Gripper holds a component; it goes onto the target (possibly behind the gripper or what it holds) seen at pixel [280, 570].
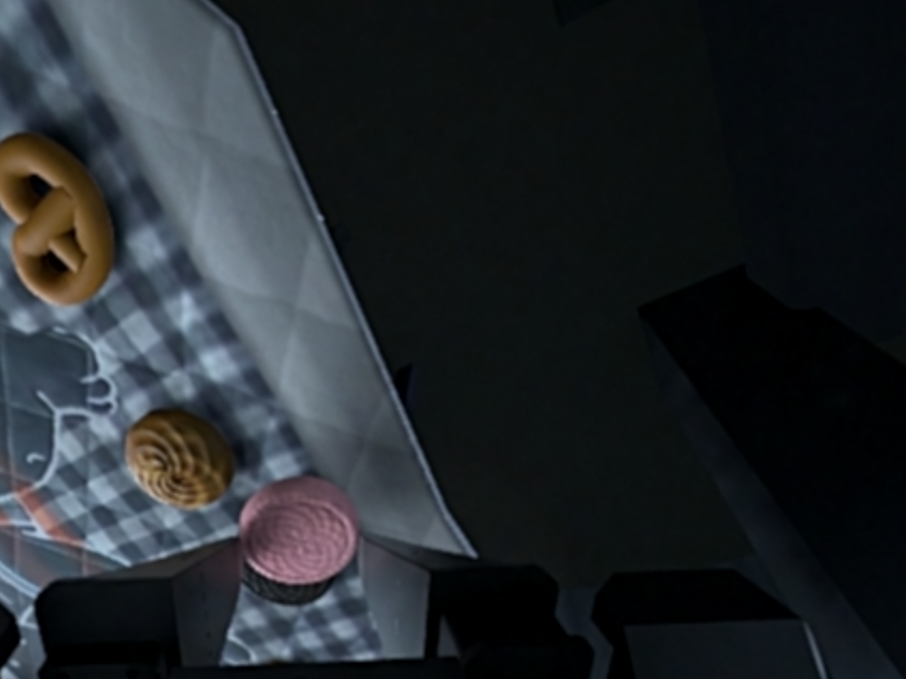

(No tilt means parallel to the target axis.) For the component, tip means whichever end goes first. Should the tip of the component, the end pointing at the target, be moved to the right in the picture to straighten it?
Yes

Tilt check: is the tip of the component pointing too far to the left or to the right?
left

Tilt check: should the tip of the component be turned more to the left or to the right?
right

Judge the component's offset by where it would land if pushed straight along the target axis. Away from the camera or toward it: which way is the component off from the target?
toward

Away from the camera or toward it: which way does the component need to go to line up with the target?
away

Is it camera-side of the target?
Yes.
